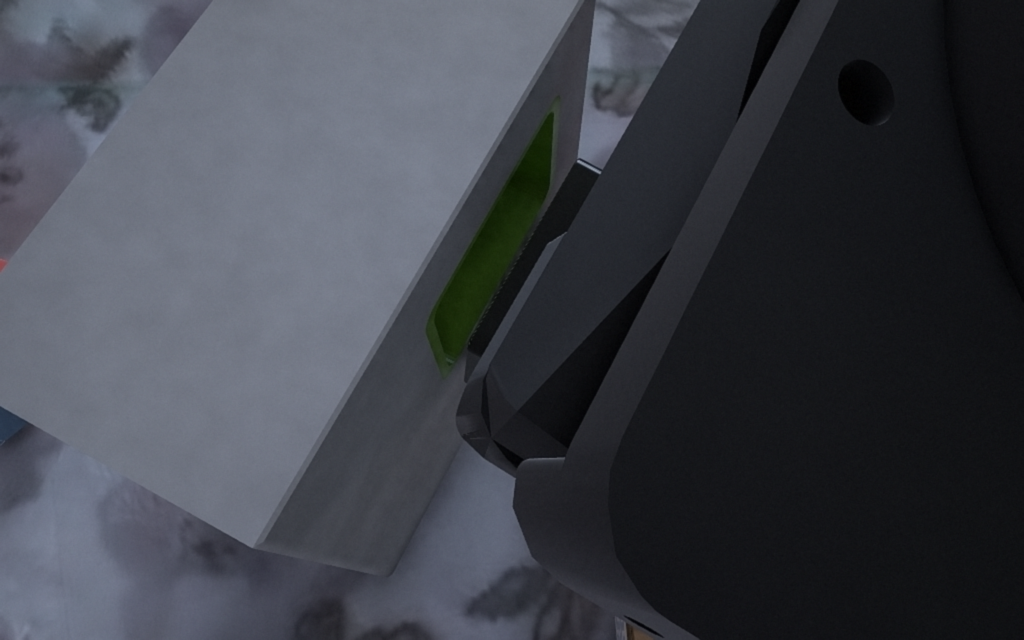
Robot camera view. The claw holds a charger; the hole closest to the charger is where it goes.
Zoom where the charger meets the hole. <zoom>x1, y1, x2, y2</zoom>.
<zoom>230, 0, 710, 480</zoom>
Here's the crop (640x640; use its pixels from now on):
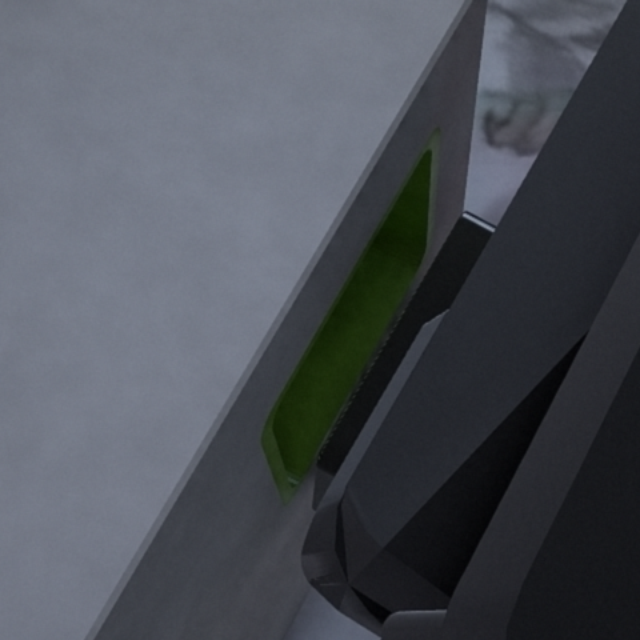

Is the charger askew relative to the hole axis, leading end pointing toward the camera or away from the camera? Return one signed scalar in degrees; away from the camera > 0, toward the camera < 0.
-5

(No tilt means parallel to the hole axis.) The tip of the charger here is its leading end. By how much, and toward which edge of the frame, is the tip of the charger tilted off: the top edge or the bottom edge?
3° toward the top edge

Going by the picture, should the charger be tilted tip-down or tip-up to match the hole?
tip-down

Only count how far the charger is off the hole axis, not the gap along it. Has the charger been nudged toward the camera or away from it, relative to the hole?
Away from it

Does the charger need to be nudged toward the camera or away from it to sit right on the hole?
Toward it

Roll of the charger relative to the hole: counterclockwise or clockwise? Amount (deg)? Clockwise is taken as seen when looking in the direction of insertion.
Clockwise, 1°

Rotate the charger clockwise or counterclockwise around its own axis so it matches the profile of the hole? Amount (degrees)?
Counterclockwise, 1°

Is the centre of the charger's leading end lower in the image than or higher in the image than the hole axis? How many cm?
Lower, 0.33 cm

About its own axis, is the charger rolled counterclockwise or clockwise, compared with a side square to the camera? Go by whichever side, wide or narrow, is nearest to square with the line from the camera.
Clockwise
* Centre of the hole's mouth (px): [359, 325]
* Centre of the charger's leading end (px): [383, 363]
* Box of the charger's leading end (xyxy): [308, 200, 466, 512]
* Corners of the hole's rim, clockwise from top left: [432, 138], [426, 254], [293, 494], [269, 420]
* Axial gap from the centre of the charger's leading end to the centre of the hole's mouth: 0.38 cm
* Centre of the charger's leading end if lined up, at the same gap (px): [384, 337]
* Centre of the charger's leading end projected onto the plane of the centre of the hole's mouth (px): [359, 352]
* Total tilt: 6°
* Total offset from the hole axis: 0.78 cm
